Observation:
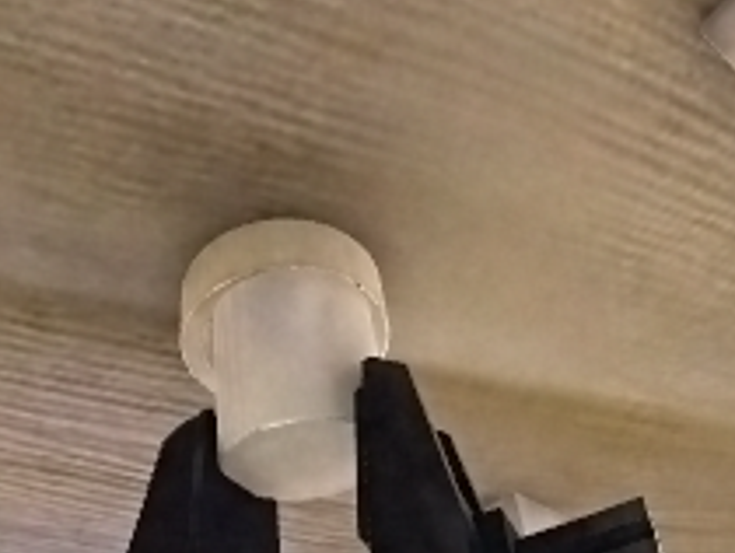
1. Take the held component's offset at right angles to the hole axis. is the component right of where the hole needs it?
yes

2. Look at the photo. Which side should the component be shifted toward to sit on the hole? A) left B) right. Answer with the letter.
A

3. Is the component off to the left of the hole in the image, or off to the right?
It's off to the right.

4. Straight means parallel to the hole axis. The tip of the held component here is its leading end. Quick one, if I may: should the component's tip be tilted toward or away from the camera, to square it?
Away

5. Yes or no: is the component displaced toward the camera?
Yes

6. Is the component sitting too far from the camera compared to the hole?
No
